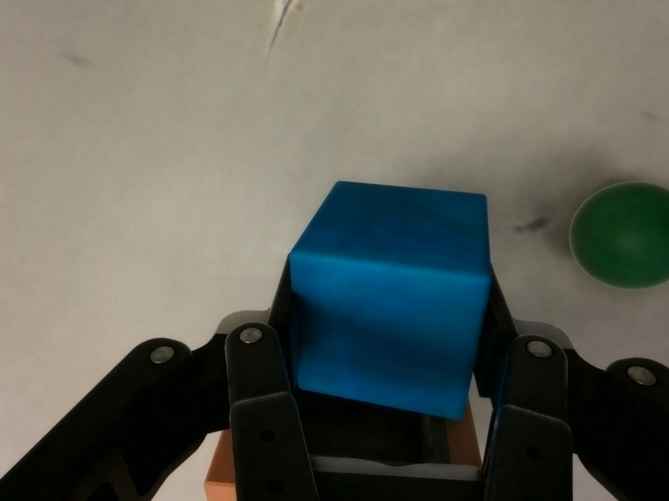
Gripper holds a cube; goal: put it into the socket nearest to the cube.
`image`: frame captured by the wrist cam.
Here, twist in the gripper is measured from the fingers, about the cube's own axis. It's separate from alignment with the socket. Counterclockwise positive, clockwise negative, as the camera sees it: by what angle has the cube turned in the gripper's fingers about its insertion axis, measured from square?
-10.1°
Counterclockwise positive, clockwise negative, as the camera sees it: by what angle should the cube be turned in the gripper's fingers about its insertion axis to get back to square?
10.1°
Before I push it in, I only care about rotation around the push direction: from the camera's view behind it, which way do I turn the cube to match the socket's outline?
Counterclockwise
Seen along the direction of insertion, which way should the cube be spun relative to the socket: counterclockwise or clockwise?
It should be spun counterclockwise.
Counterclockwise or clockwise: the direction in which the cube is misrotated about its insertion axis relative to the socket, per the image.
clockwise
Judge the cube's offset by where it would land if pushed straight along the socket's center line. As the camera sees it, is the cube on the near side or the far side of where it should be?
the far side
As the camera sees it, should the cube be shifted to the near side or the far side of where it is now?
the near side
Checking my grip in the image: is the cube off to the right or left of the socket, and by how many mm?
Right, 12.1 mm
